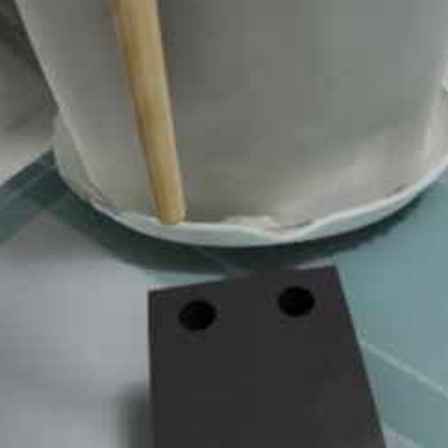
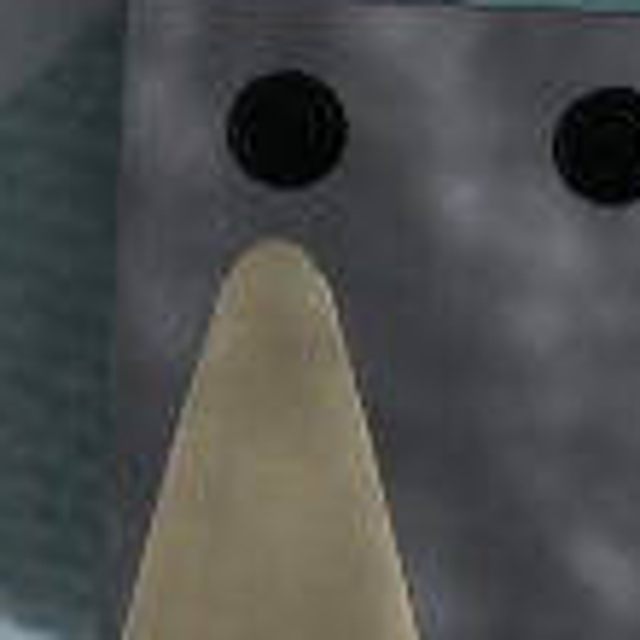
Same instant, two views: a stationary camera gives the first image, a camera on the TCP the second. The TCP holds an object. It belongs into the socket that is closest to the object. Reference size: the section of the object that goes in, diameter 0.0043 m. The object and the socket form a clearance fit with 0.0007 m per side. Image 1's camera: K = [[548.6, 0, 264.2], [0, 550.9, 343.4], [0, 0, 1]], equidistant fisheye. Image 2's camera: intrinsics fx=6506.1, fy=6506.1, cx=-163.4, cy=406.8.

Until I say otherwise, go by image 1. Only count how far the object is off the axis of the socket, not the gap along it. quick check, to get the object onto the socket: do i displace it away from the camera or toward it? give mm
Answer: away from the camera, 2 mm
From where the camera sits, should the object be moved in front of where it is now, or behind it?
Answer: behind
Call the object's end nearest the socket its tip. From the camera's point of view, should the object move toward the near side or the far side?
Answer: Toward the far side.
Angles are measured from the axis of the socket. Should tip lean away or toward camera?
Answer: away
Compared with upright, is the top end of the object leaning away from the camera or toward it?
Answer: away
